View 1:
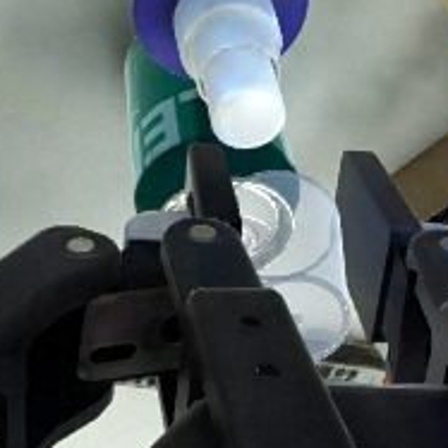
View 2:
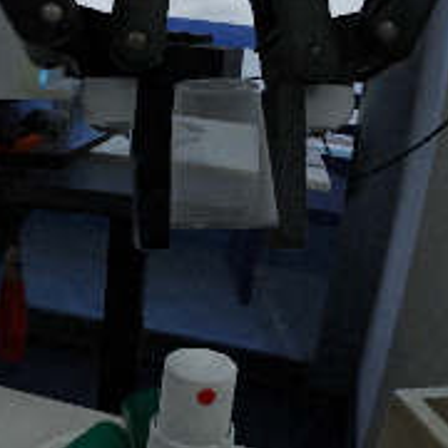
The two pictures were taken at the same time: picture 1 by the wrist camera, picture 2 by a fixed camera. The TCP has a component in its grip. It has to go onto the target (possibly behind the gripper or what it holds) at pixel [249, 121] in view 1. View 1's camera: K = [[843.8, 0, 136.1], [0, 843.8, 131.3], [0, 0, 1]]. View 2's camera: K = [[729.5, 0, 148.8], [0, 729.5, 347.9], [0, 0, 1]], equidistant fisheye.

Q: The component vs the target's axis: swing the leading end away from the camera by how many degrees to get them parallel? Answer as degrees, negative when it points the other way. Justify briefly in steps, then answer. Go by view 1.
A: If it were straight, the component would be seen about 46° from end-on
It's seen about 32° from end-on
Its back end leans 46 - 32 = 14° nearer to the camera, so its leading end points further from the camera
So: -14
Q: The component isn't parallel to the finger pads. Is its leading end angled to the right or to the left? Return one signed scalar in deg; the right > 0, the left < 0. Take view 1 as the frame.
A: 2
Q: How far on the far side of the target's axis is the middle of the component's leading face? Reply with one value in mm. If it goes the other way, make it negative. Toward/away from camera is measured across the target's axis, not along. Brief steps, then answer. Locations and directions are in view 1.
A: View 1: leading end at (275, 226), target at (249, 121)
View 2: leading end at (220, 225), target at (201, 362)
Let g be the gap along the axis, d the offset away from view 1's camera, and s the offset to the right in view 1
s ≈ -0.1 mm
In view 1 it looks 22.0 mm out along the axis: 0.63 g + 0.78 d = 22.0
In view 2 it looks 30.7 mm out along the axis: 0.9 g - 0.38 d + 0.22 s = 30.7
Solving: g = 34.3 mm, d = 0.5 mm
So: 0.5
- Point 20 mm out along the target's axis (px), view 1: (263, 177)
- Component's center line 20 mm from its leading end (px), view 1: (286, 283)
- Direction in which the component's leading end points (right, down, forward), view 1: [0.04, -0.42, 0.91]
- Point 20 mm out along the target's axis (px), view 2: (212, 284)
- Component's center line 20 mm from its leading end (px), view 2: (218, 135)
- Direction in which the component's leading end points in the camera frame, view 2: [0.03, 0.98, 0.22]
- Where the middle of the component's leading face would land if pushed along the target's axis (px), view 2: (201, 363)
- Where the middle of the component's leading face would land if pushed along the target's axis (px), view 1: (249, 122)
